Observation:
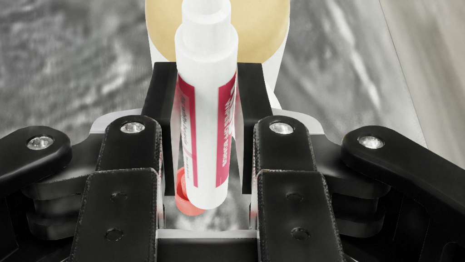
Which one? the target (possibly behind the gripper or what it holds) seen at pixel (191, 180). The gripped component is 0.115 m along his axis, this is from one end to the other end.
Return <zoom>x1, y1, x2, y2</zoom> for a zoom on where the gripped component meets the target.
<zoom>150, 120, 270, 240</zoom>
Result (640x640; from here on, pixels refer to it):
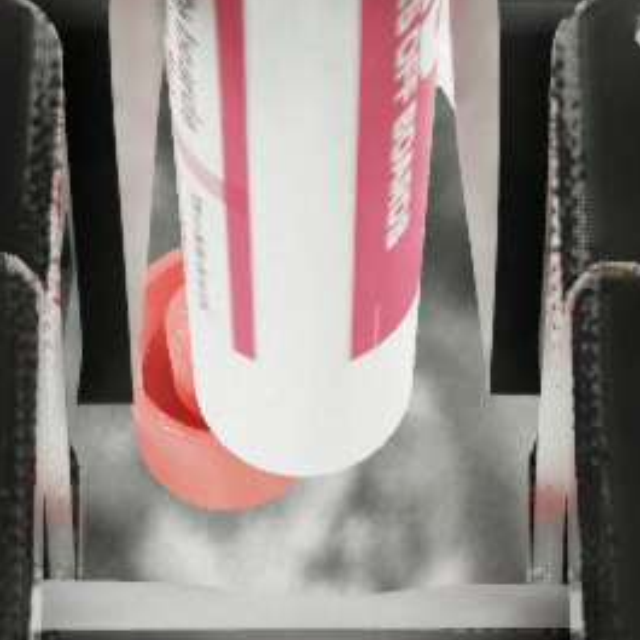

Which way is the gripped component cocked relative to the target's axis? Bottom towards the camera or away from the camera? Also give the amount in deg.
7.3 degrees towards

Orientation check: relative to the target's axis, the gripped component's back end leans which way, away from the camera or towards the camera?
away

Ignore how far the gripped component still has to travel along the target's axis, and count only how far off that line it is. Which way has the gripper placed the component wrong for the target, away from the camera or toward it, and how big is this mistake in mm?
Toward the camera, 9.5 mm.

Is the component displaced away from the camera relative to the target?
No

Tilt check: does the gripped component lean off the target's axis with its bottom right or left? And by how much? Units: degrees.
0.2 degrees right

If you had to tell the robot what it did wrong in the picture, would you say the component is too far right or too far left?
I'd say it's too far right.

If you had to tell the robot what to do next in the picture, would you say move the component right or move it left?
I'd say move it left.
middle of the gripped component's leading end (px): [303, 379]
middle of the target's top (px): [223, 320]
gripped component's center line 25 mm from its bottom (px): [303, 222]
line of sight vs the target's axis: 19.9 degrees
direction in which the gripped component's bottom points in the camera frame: [-0.04, 0.54, 0.84]
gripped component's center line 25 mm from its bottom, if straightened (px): [305, 264]
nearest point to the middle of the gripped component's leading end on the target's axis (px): [219, 268]
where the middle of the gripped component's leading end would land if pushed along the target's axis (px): [302, 427]
